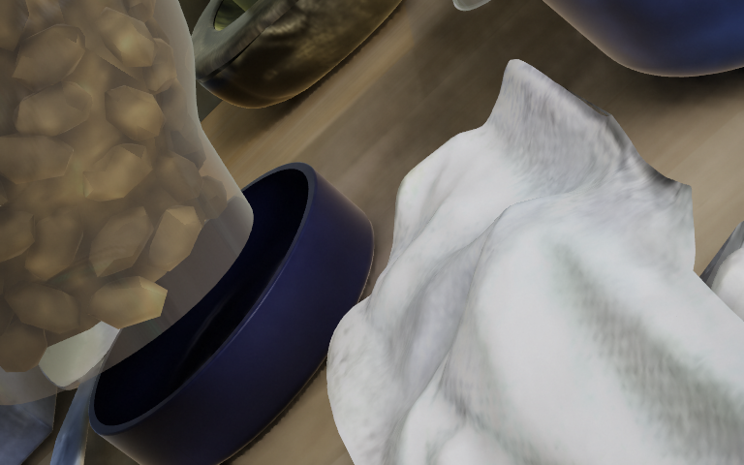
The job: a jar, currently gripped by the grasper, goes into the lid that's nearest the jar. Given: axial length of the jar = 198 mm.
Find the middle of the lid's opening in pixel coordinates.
[199, 292]
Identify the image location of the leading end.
[115, 295]
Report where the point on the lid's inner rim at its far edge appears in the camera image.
[164, 268]
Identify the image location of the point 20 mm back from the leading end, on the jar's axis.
[53, 211]
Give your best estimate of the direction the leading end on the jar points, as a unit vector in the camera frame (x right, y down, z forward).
[0.49, 0.78, 0.38]
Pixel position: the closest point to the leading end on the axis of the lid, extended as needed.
[145, 249]
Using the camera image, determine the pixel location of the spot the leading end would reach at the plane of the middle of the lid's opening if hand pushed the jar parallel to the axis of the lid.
[170, 338]
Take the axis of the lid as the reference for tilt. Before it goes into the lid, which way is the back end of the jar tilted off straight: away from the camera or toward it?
The back end is tilted 5° toward the camera.
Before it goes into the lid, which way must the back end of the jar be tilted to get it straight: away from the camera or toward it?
The back end must be tilted 5° away from the camera.
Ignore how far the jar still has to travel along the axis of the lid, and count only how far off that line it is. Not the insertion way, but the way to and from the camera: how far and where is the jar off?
4.2 mm too close to the camera
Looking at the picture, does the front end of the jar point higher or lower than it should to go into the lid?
lower
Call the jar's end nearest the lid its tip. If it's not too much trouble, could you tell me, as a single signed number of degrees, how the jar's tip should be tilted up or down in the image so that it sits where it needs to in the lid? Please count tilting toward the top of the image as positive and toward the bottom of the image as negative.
+15°
